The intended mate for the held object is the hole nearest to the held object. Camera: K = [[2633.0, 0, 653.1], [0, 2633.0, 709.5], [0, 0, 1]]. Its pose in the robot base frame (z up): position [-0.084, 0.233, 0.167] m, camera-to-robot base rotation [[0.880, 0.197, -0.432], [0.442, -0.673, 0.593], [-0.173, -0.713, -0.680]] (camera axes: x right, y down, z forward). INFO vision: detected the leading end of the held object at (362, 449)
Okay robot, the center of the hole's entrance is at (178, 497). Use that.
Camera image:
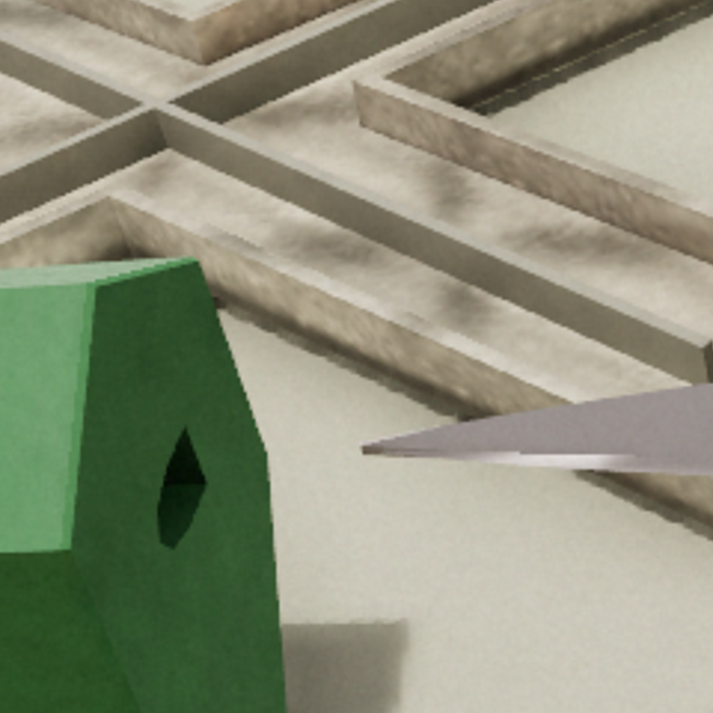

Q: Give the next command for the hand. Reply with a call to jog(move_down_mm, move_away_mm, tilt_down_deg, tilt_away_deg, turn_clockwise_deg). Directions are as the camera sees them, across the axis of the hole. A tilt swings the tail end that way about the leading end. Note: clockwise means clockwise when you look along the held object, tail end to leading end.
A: jog(3.0, 0.4, 0, 0, 0)
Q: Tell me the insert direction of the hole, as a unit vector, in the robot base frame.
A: [-0.95, -0.31, 0.00]
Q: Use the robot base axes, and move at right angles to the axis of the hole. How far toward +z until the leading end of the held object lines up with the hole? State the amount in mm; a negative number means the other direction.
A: -2.6
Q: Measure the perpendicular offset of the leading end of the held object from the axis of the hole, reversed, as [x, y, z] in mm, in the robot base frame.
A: [0.5, -1.5, -2.6]
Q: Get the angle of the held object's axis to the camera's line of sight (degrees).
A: 70.9 degrees
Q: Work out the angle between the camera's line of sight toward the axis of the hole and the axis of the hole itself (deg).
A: 67.1 degrees
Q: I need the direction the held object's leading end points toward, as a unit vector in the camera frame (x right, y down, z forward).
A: [-0.97, 0.02, 0.23]
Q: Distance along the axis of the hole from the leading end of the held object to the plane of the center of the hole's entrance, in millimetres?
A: 15.4 mm
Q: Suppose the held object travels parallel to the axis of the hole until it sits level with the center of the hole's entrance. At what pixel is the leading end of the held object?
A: (173, 458)
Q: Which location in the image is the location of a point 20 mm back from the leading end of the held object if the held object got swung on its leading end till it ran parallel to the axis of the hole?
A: (616, 437)
